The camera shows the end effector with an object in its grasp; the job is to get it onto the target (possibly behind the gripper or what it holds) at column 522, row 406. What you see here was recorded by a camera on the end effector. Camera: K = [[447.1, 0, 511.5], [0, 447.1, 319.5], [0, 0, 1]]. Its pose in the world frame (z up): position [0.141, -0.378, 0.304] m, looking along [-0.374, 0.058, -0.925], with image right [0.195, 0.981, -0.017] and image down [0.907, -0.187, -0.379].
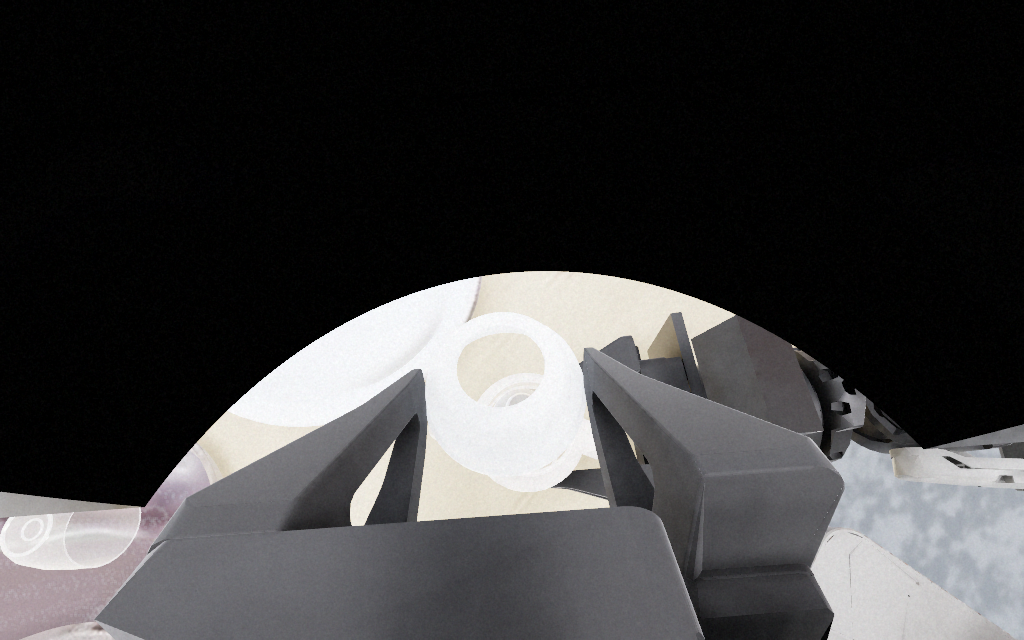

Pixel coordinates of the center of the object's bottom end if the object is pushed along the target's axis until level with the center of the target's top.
(507, 405)

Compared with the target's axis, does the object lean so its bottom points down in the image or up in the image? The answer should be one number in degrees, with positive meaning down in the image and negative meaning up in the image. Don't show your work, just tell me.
8.3

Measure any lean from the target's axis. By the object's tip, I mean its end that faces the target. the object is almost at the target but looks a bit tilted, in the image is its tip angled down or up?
its tip is angled down.

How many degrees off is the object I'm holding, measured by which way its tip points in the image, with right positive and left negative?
1.8°

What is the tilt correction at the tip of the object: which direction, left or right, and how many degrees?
Left, 1.8°

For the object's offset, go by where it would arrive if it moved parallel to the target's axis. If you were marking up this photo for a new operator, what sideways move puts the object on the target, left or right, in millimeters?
Right, 5.5 mm

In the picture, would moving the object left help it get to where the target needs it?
No

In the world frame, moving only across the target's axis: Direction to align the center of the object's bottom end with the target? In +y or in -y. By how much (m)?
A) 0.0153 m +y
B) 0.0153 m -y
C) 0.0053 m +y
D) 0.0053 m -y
C

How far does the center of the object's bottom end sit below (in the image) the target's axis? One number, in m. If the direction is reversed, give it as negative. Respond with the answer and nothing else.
-0.0005

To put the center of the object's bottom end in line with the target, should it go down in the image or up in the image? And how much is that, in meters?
Down, 0.0005 m

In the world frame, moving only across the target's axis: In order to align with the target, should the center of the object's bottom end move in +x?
Yes

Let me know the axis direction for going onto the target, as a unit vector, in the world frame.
[0.00, 0.00, -1.00]

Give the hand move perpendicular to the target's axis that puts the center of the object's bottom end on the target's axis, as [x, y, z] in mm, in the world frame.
[1.6, 5.3, 0.0]

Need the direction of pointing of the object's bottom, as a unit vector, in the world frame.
[0.15, 0.00, -0.99]
